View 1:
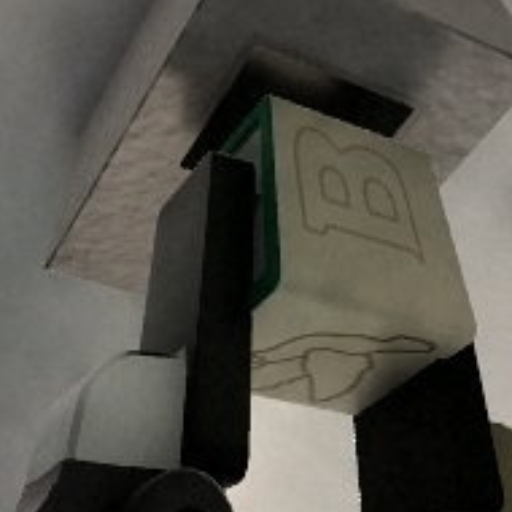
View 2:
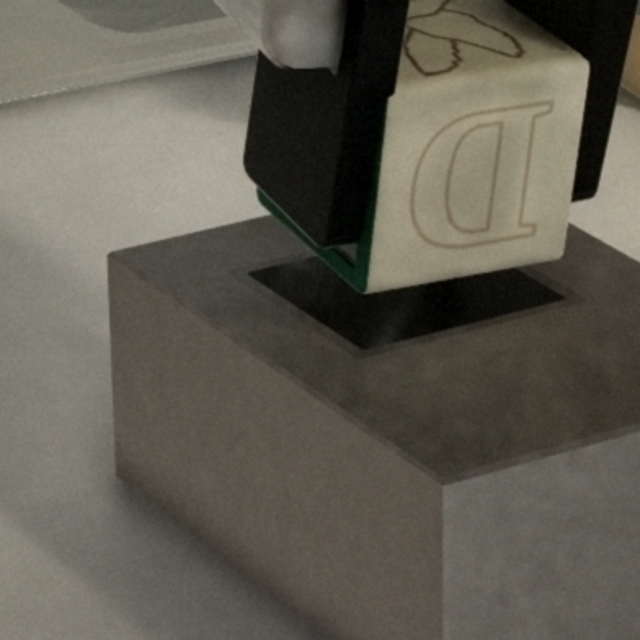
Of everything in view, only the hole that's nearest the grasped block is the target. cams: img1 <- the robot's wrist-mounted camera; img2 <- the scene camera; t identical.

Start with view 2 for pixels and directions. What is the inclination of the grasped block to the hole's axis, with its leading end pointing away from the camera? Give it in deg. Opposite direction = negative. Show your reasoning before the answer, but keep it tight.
Leading end at [407, 232]
20 mm back along its center line: [423, 95]
If it were straight, that would be at [407, 90]
The difference has a component of 4.0 px closer to the camera
At about 2.66 px/mm, that's 4.0 / 2.66 = 1.5 mm
Its rear end leans asin(1.5 / 20) = 4° that way, so its leading end points farther from the camera
So: 4
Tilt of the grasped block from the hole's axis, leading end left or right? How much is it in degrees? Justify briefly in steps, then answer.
Leading end at [407, 232]
20 mm back along its center line: [423, 95]
If it were straight, that would be at [407, 90]
The difference has a component of 16.7 px right
At about 7.67 px/mm, that's 16.7 / 7.67 = 2.2 mm
Its rear end leans asin(2.2 / 20) = 6° that way, so its leading end points left
So: Left, 6°
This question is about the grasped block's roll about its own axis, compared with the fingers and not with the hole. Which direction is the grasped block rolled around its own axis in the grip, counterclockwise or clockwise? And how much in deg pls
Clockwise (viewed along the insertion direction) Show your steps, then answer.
Across its leading end, its midline runs from [307, 249] to [505, 215]
Square in the fingers, that would run from [308, 251] to [503, 214]
So it's rolled about 2° clockwise
So: Clockwise, 2°
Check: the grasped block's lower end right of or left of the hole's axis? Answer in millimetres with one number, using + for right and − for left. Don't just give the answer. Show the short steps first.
Leading end at [407, 232], hole at [404, 285]
Gap along the axis ≈ 7.4 mm
Pushed straight in, it lands at [407, 284]
Its miss has a component of 3.0 px right
Scale that way ≈ 7.49 px/mm
Offset = 3.0 / 7.49 = 0.4 mm
So: 0.4
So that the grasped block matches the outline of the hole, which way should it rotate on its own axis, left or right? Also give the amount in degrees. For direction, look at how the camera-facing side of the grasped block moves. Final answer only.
Right, 1°
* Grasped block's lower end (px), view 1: [302, 170]
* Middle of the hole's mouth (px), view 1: [294, 138]
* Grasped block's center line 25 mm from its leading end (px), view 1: [318, 324]
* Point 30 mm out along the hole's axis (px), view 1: [314, 294]
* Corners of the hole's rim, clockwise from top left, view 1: [257, 44], [415, 108], [326, 217], [178, 166]
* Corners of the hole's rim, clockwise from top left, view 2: [245, 272], [443, 225], [567, 298], [363, 350]
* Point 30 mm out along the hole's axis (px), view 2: [403, 73]
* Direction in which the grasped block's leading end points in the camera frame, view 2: [-0.10, 0.86, 0.50]
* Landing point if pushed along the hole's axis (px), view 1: [298, 138]
